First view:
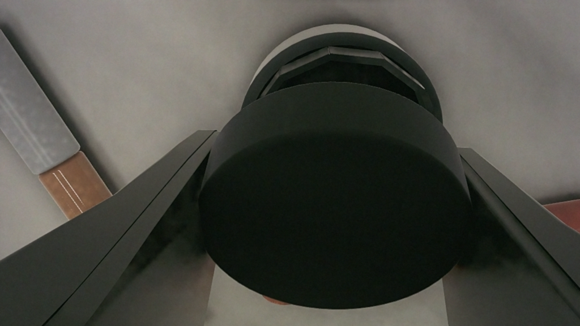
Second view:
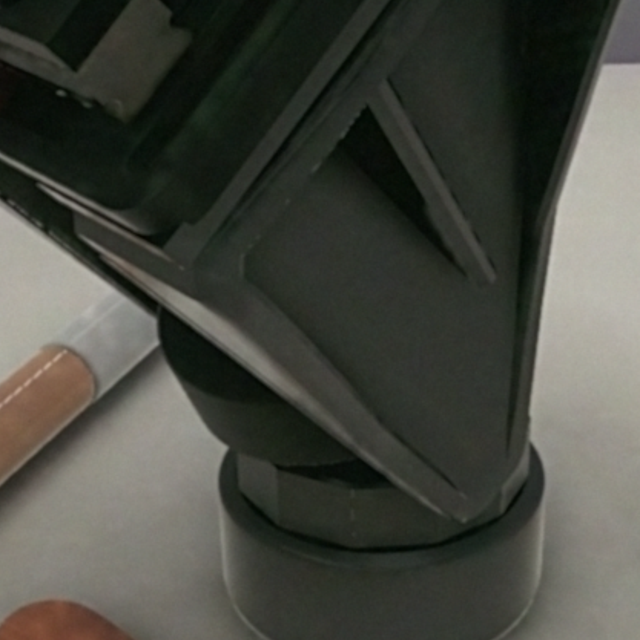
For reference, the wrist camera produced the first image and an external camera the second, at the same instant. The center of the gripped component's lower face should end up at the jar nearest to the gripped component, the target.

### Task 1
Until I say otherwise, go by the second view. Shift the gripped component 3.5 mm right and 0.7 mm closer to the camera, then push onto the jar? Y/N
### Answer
No. Swing the gripped component's back end 19 degrees right and 13 degrees farther from the camera, pivoting on its leading end. Then make that move, and slide it straight on.
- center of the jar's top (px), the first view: [343, 153]
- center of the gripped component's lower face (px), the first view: [332, 183]
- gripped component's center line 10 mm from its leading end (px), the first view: [331, 224]
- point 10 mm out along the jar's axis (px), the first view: [346, 171]
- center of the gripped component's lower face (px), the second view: [354, 333]
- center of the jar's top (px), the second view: [380, 405]
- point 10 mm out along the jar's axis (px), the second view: [380, 343]
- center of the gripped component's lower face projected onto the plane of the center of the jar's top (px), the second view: [355, 403]
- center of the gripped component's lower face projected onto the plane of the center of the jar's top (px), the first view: [329, 163]
